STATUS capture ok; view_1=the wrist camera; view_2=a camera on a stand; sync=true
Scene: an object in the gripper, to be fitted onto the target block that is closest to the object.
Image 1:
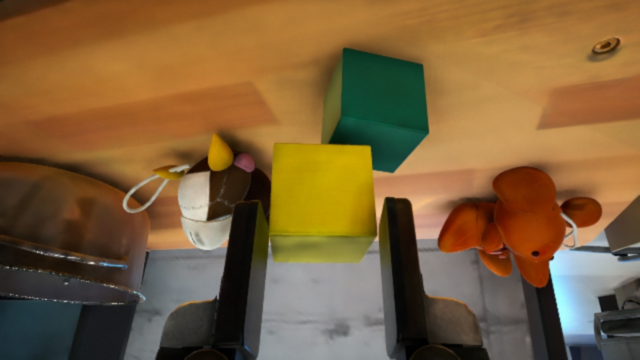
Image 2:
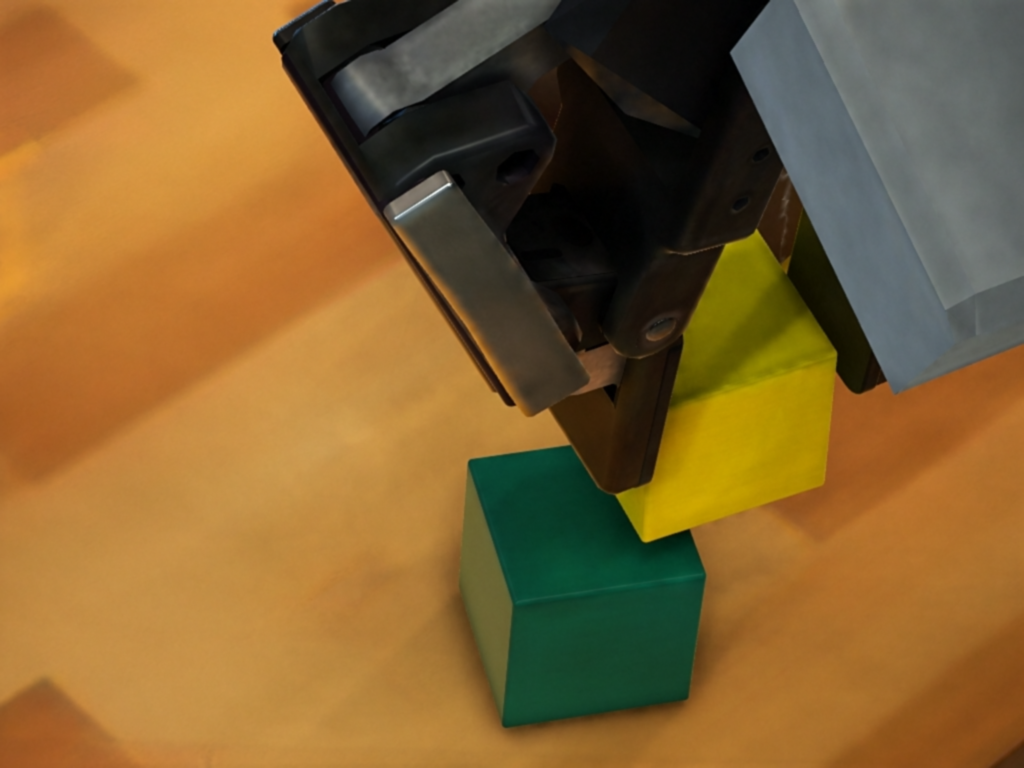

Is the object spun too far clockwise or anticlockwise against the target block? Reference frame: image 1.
anticlockwise

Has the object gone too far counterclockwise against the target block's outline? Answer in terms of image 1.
Yes

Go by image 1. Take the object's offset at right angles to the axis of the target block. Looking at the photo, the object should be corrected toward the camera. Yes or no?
No

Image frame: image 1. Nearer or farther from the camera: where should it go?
farther

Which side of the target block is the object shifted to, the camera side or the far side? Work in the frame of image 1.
The camera side, 1.1 mm.

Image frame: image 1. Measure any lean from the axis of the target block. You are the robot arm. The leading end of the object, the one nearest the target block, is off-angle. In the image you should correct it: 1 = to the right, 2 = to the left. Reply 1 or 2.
1

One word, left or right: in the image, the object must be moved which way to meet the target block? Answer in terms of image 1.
right

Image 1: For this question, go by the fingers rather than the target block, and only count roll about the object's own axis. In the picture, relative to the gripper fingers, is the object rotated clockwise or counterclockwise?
It's rotated clockwise.

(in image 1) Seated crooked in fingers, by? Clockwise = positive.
+5.8°

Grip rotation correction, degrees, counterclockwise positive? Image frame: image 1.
+5.8°
